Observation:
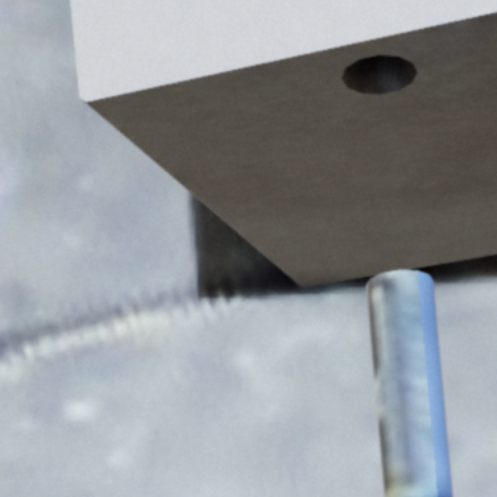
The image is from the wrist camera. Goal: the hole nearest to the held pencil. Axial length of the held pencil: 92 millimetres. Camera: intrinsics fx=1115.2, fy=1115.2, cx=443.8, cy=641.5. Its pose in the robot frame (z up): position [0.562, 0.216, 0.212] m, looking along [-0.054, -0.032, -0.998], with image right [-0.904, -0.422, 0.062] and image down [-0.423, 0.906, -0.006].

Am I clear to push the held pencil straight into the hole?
Not yet. Tilt the held pencil's rear end 4 degrees away from the camera, pivoting on its leading end. Move the held pencil 1.8 mm towards the camera. Then guide it straight in.
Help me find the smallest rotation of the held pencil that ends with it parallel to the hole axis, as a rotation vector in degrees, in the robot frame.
[-3, -2, 1]
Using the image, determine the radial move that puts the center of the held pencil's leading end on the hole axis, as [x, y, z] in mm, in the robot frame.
[0.1, 0.1, 1.8]
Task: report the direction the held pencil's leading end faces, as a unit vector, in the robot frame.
[0.50, -0.86, -0.07]
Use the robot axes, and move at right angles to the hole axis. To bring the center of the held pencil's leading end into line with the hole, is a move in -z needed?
No
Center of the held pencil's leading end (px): x=399, y=283
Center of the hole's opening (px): x=379, y=75
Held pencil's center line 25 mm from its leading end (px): x=417, y=483
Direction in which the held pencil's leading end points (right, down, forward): [-0.09, -0.99, 0.07]
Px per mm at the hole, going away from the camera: 4.2
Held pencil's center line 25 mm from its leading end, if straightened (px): x=419, y=485
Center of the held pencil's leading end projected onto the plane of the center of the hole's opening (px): x=380, y=82
